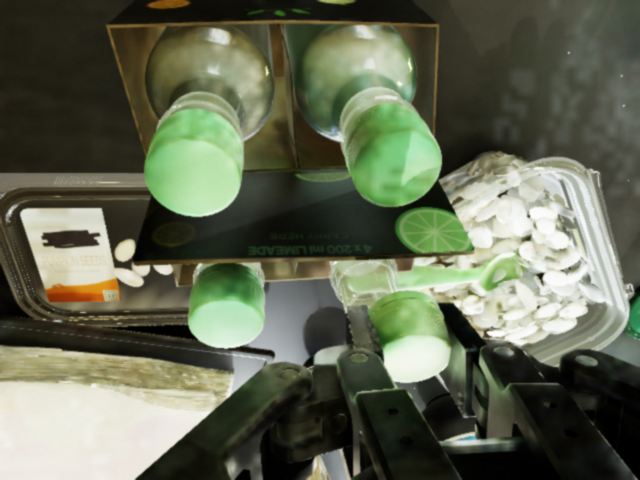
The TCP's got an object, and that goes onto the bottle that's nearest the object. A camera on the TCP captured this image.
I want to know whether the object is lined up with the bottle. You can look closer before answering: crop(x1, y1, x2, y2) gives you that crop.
crop(300, 230, 480, 410)
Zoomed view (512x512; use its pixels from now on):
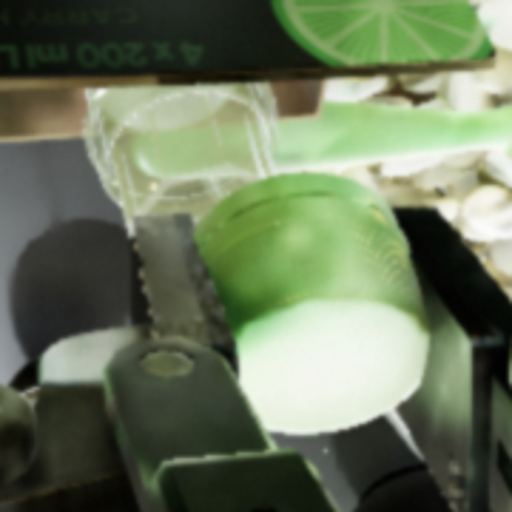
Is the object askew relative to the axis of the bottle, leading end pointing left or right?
Right
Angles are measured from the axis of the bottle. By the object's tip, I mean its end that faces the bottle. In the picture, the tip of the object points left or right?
right
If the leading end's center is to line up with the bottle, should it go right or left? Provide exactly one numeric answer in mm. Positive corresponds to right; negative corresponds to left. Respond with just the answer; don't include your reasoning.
-9
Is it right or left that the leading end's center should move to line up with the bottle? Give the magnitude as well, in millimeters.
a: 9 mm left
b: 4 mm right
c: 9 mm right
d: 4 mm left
a
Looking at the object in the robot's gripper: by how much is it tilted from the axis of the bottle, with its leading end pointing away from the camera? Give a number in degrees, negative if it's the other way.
-0.3
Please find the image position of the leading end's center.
(292, 247)
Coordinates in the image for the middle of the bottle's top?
(209, 226)
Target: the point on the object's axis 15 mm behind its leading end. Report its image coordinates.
(316, 348)
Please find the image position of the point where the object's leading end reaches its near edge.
(271, 175)
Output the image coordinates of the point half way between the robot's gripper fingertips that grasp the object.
(280, 284)
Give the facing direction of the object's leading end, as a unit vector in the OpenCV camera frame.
[-0.05, -0.62, 0.79]
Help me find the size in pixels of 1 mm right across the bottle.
8.2
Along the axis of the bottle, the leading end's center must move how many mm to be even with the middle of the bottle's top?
7 mm
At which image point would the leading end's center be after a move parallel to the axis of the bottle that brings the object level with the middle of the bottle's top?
(278, 208)
